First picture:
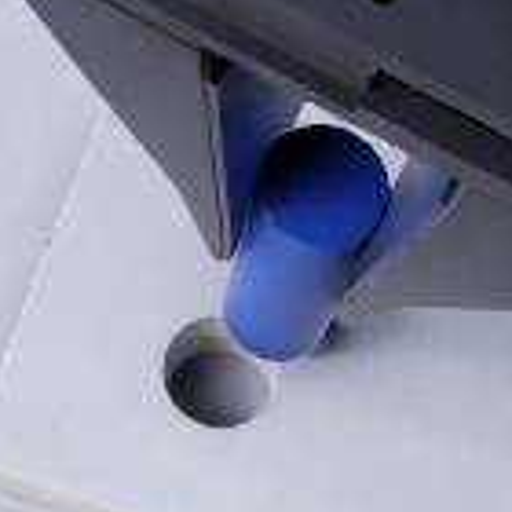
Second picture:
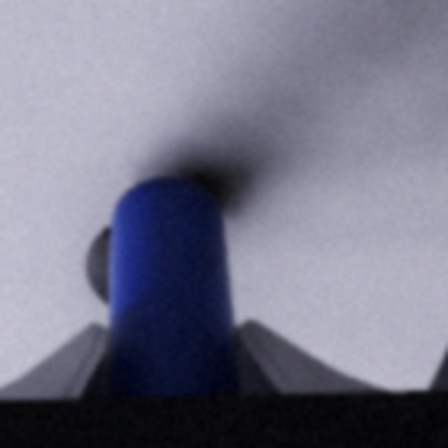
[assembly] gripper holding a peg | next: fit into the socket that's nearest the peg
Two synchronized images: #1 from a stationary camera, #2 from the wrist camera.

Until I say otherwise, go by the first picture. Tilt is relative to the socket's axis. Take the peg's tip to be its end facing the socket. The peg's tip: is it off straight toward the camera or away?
Away, by 5°.
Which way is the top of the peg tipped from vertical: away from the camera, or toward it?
toward
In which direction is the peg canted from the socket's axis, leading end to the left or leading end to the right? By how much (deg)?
left, 4°
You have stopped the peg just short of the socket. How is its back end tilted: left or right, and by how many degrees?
Right, 4°
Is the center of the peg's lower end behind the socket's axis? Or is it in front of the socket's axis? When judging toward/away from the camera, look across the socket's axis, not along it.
behind
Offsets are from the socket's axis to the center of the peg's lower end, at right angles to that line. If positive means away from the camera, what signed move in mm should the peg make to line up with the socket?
-8.9 mm
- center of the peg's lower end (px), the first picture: [275, 309]
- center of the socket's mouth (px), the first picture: [220, 371]
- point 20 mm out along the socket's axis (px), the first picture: [223, 318]
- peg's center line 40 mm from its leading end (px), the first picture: [313, 213]
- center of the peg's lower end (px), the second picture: [167, 221]
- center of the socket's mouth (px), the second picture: [143, 269]
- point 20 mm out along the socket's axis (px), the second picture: [130, 364]
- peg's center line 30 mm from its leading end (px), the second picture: [174, 384]
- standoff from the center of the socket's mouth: 4.0 mm
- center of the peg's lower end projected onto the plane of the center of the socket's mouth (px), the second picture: [169, 205]
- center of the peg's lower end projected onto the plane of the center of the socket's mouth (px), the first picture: [274, 319]
